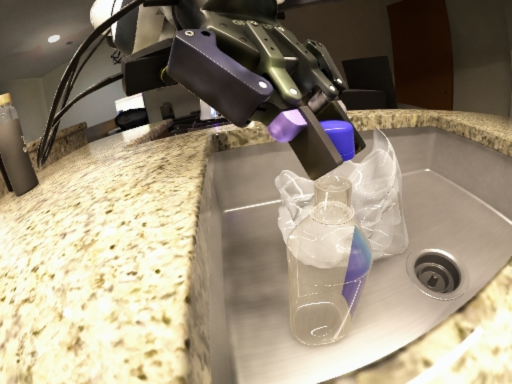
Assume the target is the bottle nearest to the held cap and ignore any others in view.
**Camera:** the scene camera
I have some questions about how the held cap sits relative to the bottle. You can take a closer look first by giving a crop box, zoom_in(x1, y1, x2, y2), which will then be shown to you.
zoom_in(260, 80, 380, 200)
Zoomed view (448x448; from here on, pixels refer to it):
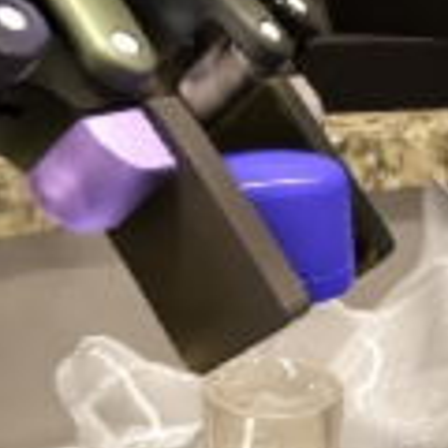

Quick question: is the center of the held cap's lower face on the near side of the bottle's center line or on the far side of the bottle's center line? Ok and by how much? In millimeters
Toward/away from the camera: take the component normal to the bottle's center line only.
far side, 1 mm

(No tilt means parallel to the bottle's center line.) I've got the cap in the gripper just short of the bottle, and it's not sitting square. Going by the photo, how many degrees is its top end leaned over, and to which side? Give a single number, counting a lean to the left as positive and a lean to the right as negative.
2°

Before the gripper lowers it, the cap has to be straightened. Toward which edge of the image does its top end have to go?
Right
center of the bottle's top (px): (272, 385)
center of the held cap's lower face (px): (264, 281)
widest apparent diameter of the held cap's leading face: 179 px
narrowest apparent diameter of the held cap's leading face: 54 px
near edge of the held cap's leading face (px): (263, 311)
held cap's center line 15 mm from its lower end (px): (259, 191)
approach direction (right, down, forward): [0.13, 0.88, 0.45]
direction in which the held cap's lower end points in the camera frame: [0.16, 0.89, 0.42]
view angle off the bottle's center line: 64°
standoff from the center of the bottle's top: 18 mm
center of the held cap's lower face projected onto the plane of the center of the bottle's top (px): (263, 381)
